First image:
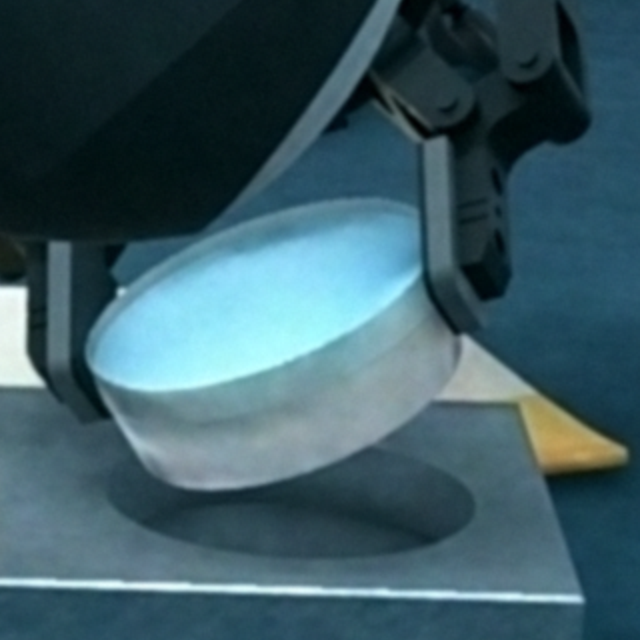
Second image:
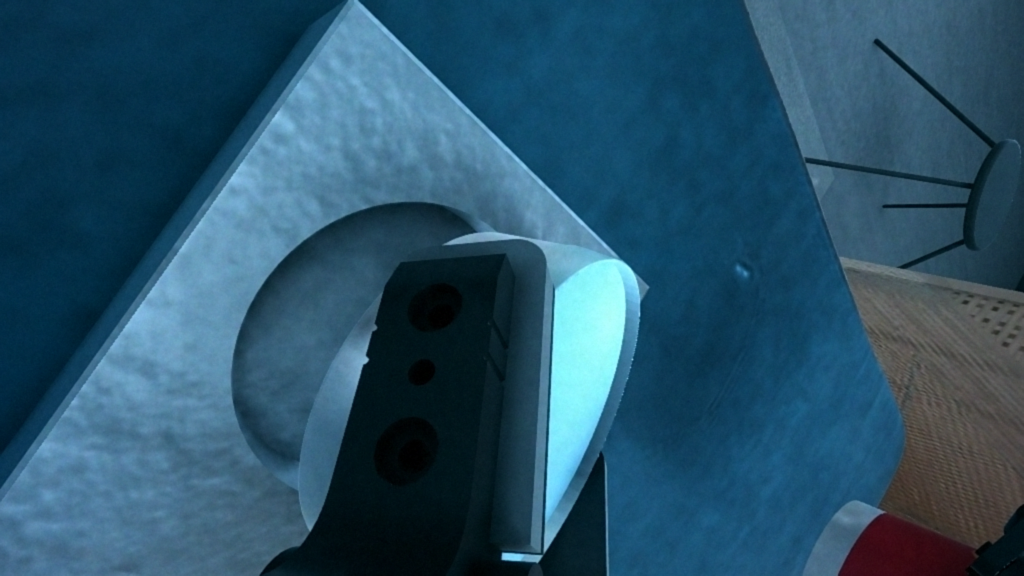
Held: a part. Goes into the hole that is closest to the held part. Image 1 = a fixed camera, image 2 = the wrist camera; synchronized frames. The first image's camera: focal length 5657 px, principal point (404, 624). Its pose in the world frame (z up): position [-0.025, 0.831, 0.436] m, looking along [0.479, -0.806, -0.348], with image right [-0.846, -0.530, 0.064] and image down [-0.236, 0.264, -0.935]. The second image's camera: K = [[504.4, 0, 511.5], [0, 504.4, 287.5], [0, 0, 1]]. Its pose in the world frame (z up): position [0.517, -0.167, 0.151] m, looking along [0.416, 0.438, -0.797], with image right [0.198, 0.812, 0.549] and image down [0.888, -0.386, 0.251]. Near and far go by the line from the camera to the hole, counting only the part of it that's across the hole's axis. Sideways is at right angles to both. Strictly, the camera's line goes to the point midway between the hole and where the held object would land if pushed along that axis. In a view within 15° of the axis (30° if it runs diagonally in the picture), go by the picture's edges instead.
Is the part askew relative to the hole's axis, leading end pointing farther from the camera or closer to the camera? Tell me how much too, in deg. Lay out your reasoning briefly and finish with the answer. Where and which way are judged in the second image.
If it were straight, the part would be seen about 37° from end-on
It's seen about 60° from end-on
Its tail end leans 60 - 37 = 23° farther from the camera, so its leading end points closer to the camera
=> 23 degrees closer
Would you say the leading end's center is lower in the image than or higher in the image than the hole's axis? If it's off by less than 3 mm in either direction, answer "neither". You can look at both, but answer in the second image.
neither
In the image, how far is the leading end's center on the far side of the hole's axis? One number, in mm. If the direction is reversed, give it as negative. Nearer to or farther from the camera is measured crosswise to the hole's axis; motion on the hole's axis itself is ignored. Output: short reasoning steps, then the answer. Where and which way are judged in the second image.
The second image: leading end at (445, 391), hole at (410, 360)
The first image: leading end at (302, 400), hole at (290, 495)
Let g be the gap along the axis, d the offset away from the second image's camera, and s the offset downward in the second image
s ≈ -0.3 mm
In the second image it looks 10.3 mm out along the axis: 0.53 g + 0.85 d = 10.3
In the first image it looks 20.3 mm out along the axis: 0.94 g + 0.05 d + 0.32 s = 20.3
Solving: g = 21.8 mm, d = -1.5 mm
=> -1.5
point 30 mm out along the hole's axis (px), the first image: (298, 361)
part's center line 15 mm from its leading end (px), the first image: (278, 339)
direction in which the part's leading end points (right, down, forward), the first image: [0.33, 0.83, 0.45]
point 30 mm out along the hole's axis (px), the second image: (466, 413)
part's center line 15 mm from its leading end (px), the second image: (500, 423)
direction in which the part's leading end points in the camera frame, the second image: [-0.81, -0.34, 0.48]
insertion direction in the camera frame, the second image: [-0.55, -0.25, 0.80]
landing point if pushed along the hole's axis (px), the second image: (407, 355)
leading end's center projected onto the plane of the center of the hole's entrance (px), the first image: (296, 496)
